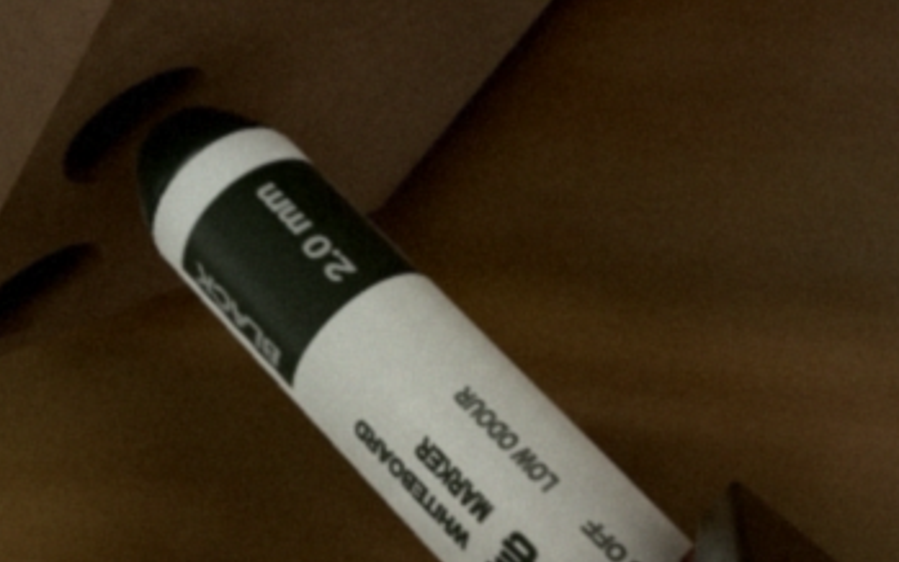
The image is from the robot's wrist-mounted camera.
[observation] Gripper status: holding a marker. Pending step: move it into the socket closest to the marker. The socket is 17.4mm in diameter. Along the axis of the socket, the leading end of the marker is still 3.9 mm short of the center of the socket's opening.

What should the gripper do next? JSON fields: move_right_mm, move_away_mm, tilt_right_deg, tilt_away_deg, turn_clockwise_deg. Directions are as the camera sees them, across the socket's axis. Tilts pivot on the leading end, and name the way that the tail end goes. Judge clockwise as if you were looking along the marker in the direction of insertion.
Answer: {"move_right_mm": -1.8, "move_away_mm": -0.2, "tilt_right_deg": -5, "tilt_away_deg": 16, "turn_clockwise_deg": 0}

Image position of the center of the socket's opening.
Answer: (139, 126)

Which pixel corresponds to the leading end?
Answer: (178, 147)

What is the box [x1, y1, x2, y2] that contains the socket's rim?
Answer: [62, 66, 212, 183]

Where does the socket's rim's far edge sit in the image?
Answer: (159, 152)

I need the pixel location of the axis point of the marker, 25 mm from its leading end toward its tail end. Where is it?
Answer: (334, 310)

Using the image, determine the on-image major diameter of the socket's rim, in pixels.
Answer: 176

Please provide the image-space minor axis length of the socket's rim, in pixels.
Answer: 70

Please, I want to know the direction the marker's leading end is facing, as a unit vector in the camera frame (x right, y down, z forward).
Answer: [-0.67, -0.67, 0.32]

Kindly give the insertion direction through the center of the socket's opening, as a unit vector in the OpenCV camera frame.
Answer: [-0.61, -0.79, 0.07]

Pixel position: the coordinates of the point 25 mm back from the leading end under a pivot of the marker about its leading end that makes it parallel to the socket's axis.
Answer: (329, 345)

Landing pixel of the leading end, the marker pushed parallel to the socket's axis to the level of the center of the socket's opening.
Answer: (154, 116)
